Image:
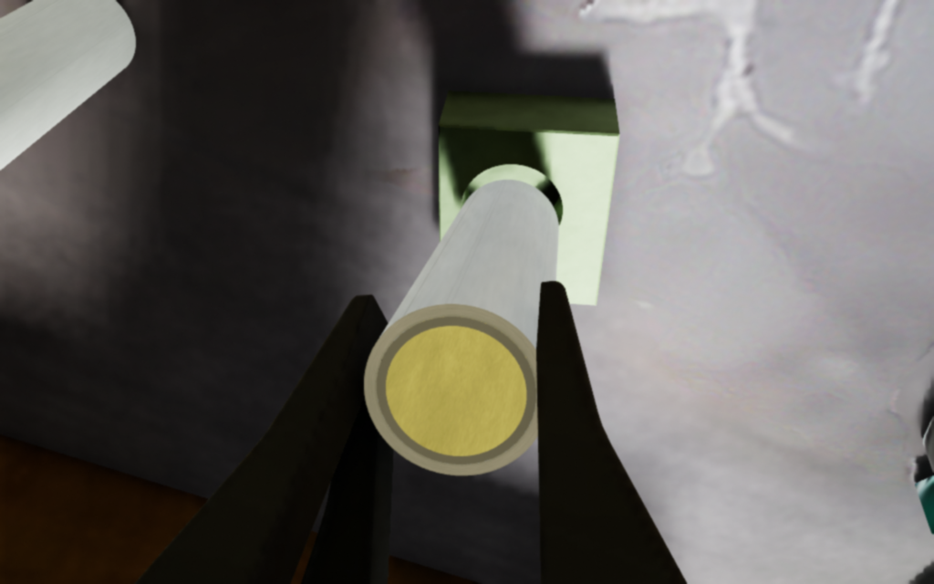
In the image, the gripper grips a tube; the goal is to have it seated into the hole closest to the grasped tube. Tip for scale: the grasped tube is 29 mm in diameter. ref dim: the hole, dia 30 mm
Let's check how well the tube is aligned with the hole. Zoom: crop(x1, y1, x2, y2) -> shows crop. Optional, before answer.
crop(280, 74, 790, 584)
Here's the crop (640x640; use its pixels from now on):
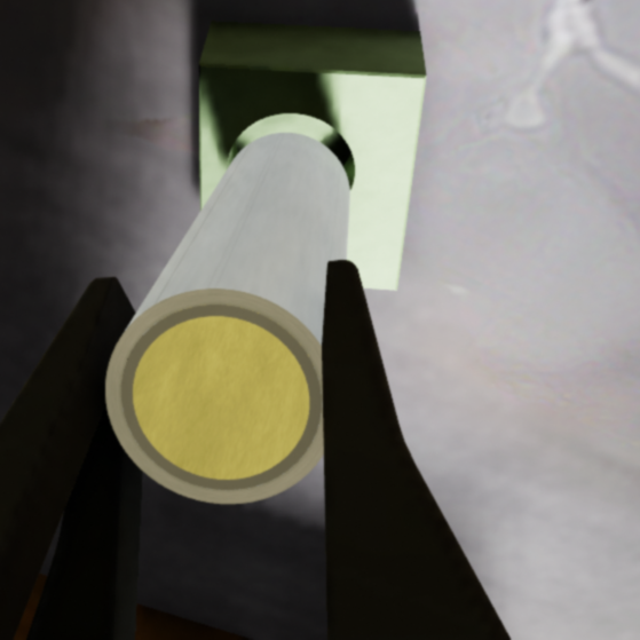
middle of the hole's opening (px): [290, 171]
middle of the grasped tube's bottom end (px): [285, 196]
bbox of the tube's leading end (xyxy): [222, 132, 349, 256]
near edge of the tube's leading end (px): [293, 132]
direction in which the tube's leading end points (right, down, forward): [0.12, -0.30, 0.95]
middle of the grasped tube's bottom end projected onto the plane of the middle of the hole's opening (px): [288, 171]
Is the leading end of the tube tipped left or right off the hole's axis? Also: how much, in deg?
right, 3°
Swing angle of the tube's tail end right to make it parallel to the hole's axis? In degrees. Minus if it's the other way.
3
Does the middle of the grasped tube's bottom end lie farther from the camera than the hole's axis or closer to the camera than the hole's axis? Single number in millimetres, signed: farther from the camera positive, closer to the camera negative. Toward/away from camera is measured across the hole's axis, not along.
0
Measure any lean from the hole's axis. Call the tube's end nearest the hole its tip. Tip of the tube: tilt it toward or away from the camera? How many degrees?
Toward, 18°
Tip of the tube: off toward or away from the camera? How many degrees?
Away, 18°
